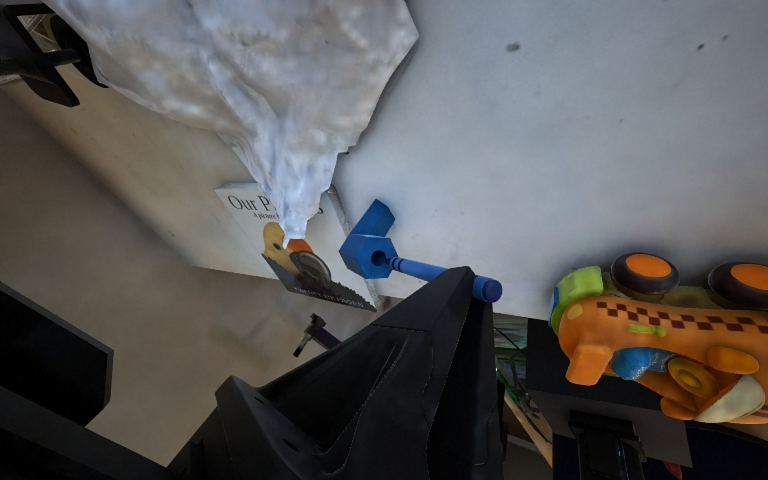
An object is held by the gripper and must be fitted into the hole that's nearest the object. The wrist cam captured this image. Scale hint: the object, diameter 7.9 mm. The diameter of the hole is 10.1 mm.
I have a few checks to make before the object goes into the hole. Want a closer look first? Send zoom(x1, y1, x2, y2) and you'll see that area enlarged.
zoom(340, 210, 440, 310)
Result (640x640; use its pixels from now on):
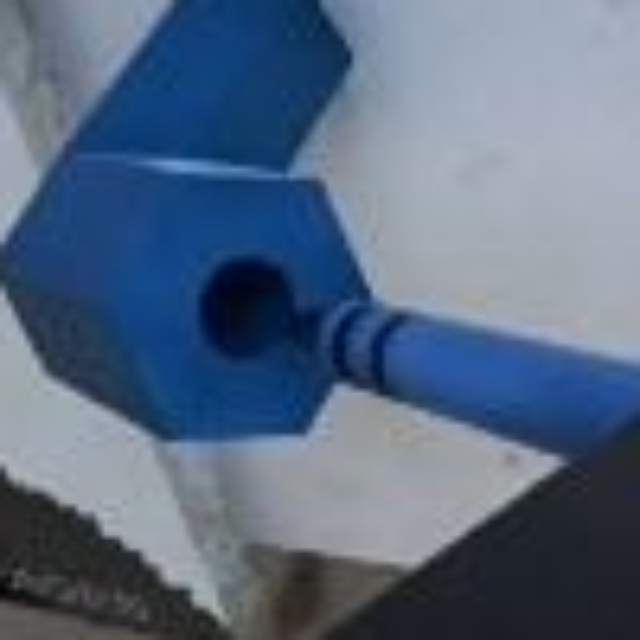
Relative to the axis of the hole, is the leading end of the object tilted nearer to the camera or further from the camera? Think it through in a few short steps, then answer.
Leading end at (301, 326)
50 mm back along its center line: (590, 408)
If it were straight, that would be at (620, 430)
The difference has a component of 34.5 px nearer to the camera
At about 11.32 px/mm, that's 34.5 / 11.32 = 3.0 mm
Its tail end leans asin(3.0 / 50) = 3° that way, so its leading end points further from the camera
Answer: further
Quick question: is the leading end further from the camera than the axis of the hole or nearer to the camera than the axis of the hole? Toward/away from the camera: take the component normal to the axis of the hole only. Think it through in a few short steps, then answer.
Leading end at (301, 326), hole at (247, 308)
Gap along the axis ≈ 0.8 mm
Pushed straight in, it lands at (297, 325)
Its miss has a component of 53.1 px further from the camera
Scale that way ≈ 9.12 px/mm
Offset = 53.1 / 9.12 = 5.8 mm
Answer: further
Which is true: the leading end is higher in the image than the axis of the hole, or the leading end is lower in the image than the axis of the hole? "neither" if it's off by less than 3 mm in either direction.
neither
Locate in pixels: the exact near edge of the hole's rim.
(202, 294)
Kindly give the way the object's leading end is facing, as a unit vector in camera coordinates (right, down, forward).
[-0.39, -0.04, 0.92]
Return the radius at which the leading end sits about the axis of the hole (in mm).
5.8 mm
